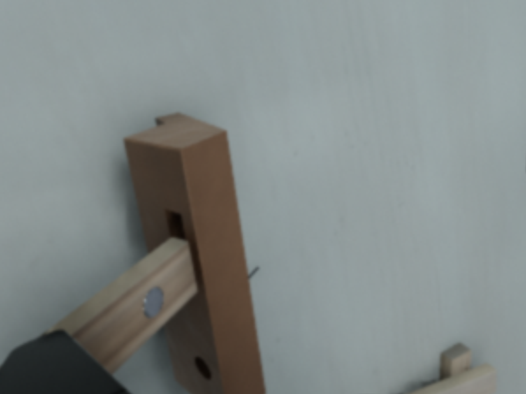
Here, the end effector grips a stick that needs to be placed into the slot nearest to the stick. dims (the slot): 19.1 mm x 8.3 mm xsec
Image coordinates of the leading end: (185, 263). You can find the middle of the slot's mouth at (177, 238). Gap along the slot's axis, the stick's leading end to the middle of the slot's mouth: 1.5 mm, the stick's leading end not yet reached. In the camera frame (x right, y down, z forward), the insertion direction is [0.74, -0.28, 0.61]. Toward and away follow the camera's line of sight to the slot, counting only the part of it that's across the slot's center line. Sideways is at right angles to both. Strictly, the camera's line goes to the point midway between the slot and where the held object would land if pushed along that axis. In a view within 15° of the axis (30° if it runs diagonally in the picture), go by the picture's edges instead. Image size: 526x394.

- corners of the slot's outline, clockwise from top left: (164, 208), (180, 214), (191, 269), (175, 260)
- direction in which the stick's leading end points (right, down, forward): [0.61, -0.28, 0.74]
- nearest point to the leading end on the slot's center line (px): (174, 240)
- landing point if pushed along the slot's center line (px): (188, 261)
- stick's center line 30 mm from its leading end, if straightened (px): (100, 318)
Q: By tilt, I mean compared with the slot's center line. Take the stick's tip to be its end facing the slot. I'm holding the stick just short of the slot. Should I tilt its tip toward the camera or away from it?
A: Toward the camera.
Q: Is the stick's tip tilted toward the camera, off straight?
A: No.
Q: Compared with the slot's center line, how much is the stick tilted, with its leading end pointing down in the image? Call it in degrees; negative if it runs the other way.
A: -6
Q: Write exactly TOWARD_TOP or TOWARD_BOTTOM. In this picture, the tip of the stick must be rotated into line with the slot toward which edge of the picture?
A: TOWARD_BOTTOM
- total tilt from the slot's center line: 11 deg
